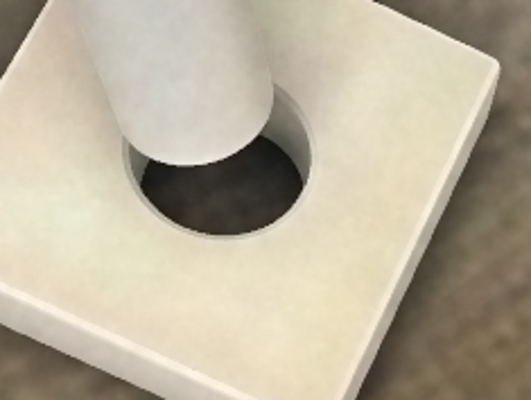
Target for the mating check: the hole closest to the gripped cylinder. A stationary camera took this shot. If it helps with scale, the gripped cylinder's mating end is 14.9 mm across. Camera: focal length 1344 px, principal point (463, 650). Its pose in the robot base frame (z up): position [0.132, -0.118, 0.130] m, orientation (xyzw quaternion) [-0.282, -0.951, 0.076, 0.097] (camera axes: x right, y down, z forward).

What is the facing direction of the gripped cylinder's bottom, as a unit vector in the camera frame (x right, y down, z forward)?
[0.05, 0.34, 0.94]
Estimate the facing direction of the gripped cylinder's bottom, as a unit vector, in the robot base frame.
[-0.08, 0.23, -0.97]
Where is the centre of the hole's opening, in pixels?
(220, 151)
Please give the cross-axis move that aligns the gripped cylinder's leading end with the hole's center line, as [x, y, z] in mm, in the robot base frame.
[-0.8, 2.8, 0.0]
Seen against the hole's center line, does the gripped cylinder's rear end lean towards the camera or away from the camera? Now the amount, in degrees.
Away, 9.8°
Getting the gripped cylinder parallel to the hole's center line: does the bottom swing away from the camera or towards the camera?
Away
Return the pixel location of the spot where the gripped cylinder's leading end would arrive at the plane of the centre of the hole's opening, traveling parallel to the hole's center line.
(198, 132)
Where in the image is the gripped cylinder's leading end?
(195, 103)
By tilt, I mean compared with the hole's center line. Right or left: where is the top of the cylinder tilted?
left
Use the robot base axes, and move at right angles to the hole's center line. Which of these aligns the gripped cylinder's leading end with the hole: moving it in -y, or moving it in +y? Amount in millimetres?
+y, 2.8 mm
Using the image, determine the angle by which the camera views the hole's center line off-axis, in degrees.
31.6°
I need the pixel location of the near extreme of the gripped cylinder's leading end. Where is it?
(197, 166)
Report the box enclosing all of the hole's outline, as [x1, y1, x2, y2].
[130, 72, 308, 233]
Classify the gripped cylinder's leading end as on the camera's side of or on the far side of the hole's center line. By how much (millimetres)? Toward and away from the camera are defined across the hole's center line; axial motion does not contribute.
Far side, 2.0 mm
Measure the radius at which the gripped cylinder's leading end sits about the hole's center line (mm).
2.9 mm
